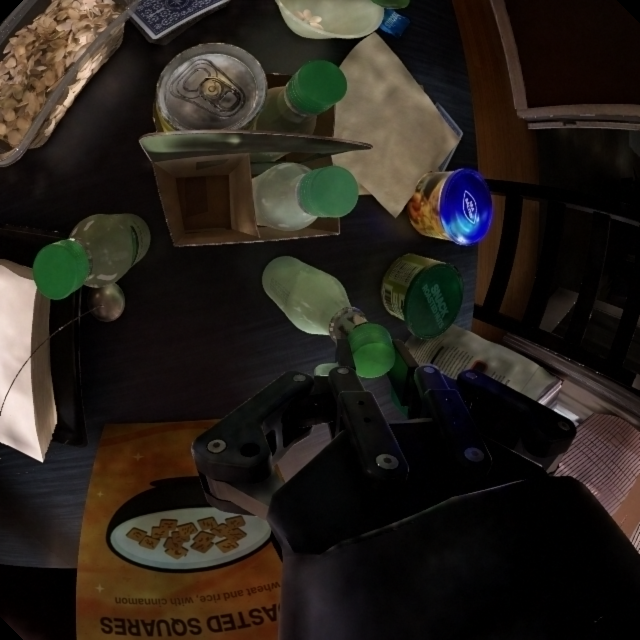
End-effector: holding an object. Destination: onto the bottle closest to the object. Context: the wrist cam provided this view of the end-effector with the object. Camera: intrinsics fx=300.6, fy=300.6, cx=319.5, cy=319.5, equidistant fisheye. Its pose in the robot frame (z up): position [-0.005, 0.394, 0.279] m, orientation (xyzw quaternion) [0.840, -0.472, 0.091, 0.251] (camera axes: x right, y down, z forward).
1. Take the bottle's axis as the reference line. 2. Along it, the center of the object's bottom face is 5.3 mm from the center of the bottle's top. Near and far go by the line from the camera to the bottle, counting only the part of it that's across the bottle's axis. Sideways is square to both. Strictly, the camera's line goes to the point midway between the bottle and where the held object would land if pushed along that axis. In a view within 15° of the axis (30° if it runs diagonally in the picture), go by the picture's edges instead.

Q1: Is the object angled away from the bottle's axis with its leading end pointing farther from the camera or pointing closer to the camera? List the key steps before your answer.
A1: Leading end at (367, 340)
10 mm back along its center line: (370, 351)
If it were straight, that would be at (377, 348)
The difference has a component of 2.1 px closer to the camera
At about 1.35 px/mm, that's 2.1 / 1.35 = 1.6 mm
Its tail end leans asin(1.6 / 10) = 9° that way, so its leading end points farther from the camera
Final answer: farther
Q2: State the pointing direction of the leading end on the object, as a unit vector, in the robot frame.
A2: [0.36, -0.19, -0.92]
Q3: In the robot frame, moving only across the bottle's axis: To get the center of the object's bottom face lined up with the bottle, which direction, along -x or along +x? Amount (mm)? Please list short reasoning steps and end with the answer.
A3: Move down in the image ≈ 0.4 mm, along [-1.00, 0.09, 0.00]
Move farther from the camera ≈ 0.2 mm, along [-0.09, -1.00, 0.00]
x: 0.4 × -1.0 + 0.2 × -0.09 = -0.4 mm
Final answer: 0.4 mm -x
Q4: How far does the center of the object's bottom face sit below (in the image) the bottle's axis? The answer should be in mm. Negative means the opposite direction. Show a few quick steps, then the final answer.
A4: Leading end at (367, 340), bottle at (362, 337)
Gap along the axis ≈ 5.3 mm
Pushed straight on, it lands at (363, 337)
Its miss has a component of 0.6 px up in the image
Scale that way ≈ 1.71 px/mm
Offset = 0.6 / 1.71 = 0.4 mm
Final answer: -0.4
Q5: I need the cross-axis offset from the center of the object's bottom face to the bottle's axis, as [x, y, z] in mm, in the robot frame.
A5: [-0.4, -0.2, 0.0]
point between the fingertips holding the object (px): (367, 354)
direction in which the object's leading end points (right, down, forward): [-0.03, -0.53, 0.85]
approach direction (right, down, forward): [-0.39, -0.34, 0.86]
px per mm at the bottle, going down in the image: 1.7
